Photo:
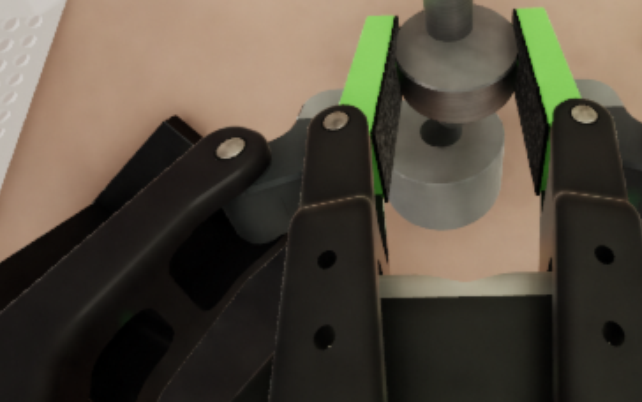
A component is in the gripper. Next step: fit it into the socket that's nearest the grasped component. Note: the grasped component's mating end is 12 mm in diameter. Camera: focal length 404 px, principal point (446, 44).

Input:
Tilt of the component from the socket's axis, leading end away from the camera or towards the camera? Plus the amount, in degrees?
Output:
away, 10 degrees
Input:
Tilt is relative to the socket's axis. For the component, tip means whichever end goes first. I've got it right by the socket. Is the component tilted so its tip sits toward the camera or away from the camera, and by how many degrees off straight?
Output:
Tip away from the camera, 10°
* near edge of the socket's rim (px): (441, 147)
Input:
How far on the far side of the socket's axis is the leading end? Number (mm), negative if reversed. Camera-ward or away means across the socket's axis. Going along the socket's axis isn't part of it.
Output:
0.3
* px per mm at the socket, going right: 2.6
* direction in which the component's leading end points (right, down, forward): [0.04, 0.72, 0.70]
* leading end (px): (453, 115)
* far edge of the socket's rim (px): (440, 115)
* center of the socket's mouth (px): (441, 130)
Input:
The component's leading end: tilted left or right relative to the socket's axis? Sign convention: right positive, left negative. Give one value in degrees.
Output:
1
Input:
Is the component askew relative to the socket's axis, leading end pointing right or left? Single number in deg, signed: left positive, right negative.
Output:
-1
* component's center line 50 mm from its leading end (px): (448, 11)
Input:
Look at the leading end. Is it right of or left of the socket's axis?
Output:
right
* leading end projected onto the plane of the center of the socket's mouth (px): (453, 129)
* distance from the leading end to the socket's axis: 4.8 mm
